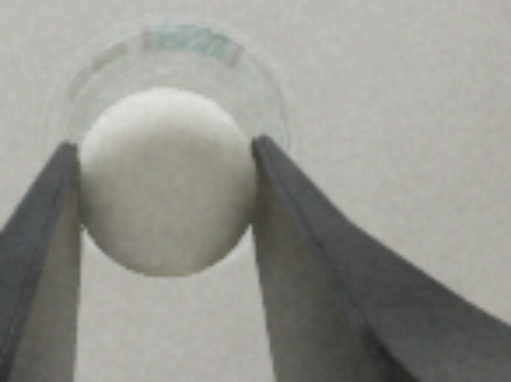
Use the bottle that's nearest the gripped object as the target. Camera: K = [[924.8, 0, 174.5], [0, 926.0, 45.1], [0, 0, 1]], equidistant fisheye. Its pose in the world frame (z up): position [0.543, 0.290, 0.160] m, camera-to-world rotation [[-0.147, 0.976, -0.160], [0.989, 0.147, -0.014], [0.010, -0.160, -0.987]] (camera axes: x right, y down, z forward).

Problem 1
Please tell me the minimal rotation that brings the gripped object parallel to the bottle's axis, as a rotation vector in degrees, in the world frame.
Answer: [4, -16, 0]
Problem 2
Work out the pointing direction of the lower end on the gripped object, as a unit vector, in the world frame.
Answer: [-0.27, -0.08, -0.96]
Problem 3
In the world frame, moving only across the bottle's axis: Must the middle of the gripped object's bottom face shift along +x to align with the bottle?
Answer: No
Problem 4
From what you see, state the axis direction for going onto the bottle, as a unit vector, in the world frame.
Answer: [0.00, 0.00, -1.00]
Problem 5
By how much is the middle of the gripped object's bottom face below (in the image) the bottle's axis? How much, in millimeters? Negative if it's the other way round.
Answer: 9
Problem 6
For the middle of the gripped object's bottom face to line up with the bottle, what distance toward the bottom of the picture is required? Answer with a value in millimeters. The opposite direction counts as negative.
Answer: -9
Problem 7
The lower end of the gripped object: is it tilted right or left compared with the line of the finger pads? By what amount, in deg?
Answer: 0 degrees
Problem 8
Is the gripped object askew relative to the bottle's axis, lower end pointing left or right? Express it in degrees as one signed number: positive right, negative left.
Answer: -2
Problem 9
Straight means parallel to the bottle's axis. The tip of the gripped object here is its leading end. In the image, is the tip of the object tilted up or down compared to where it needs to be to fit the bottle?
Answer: up
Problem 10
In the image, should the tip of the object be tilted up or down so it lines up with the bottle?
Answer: down
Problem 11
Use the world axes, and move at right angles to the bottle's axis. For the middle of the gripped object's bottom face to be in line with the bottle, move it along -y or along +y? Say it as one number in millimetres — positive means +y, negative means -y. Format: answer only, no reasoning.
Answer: 0
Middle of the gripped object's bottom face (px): (165, 175)
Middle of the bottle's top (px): (174, 130)
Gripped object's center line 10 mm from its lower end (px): (167, 192)
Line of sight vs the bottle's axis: 4 degrees
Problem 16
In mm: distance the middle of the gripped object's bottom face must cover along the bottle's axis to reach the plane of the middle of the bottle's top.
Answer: Can't tell exactly when looking along the axis: probably 15 to 34 mm. A look from the side would settle it.
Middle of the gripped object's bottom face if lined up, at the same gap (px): (175, 120)
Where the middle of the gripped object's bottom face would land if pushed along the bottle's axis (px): (165, 177)
